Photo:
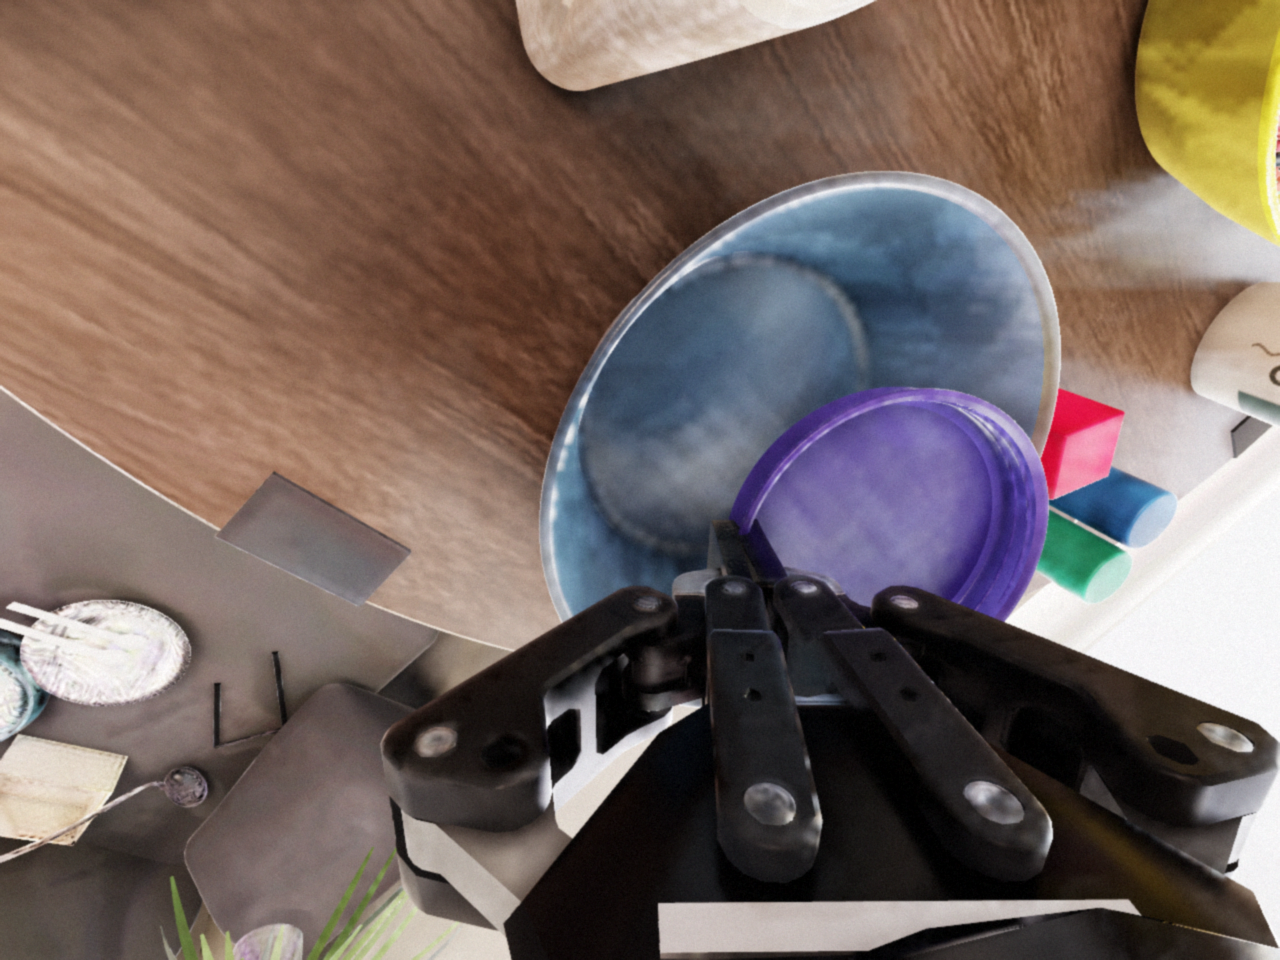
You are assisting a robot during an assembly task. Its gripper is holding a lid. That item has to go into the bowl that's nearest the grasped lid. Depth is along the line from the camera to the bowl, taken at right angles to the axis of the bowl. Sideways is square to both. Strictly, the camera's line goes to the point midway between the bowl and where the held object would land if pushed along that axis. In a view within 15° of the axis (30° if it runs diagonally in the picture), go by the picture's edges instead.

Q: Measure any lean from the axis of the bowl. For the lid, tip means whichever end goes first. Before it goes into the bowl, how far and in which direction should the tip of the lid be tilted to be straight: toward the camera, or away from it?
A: 12° toward the camera
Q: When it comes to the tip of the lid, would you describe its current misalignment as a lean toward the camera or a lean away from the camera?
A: Away
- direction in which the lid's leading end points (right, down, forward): [-0.19, -0.34, 0.92]
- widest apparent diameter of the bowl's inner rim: 581 px
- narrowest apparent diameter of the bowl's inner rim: 413 px
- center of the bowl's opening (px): (822, 494)
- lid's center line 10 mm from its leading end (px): (885, 551)
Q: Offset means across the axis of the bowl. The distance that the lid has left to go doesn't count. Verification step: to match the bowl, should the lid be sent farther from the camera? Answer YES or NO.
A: NO
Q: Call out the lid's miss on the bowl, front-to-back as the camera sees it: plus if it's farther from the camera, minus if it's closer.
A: +12.6 mm
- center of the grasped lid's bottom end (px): (866, 536)
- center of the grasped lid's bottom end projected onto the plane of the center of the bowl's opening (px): (841, 516)
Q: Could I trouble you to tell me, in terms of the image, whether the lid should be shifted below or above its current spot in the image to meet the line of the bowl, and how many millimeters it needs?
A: Above, 1.6 mm
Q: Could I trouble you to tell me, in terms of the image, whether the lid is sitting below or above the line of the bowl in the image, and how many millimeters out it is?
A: Below, 1.6 mm
